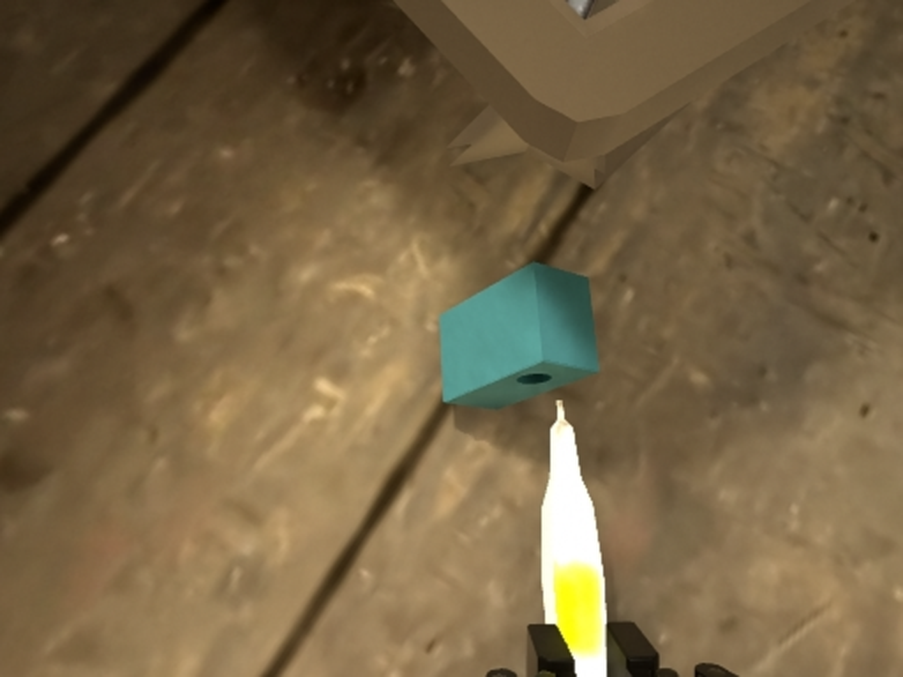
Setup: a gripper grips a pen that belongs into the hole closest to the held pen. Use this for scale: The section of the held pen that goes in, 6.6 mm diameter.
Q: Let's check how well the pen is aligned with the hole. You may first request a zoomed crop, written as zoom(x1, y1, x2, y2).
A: zoom(480, 340, 660, 520)
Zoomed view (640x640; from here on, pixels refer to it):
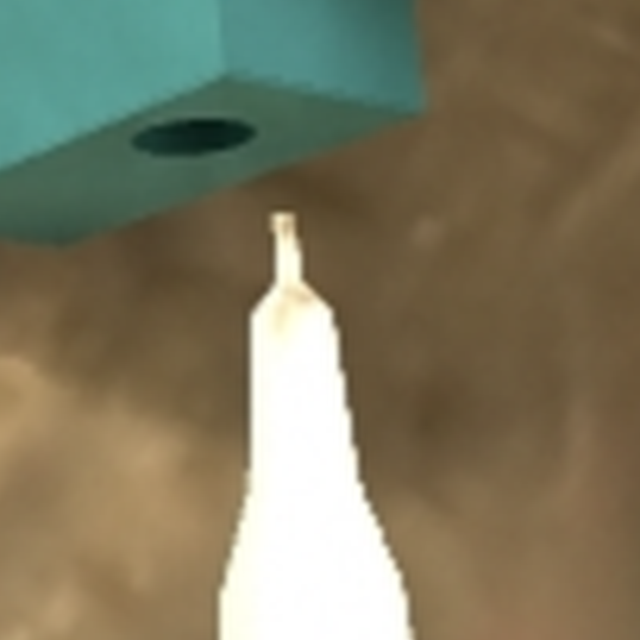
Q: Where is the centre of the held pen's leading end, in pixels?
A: [283, 215]
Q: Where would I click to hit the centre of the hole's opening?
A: [193, 137]
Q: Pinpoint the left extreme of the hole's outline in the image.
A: [129, 143]
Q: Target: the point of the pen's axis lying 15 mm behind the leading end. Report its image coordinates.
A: [298, 408]
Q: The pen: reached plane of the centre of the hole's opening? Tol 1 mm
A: No
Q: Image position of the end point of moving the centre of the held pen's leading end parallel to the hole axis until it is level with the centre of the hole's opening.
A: [277, 146]
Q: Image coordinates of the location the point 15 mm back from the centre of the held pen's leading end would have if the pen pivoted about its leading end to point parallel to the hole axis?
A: [302, 408]
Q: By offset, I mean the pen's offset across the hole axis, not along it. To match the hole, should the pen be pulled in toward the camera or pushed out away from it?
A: Pulled in
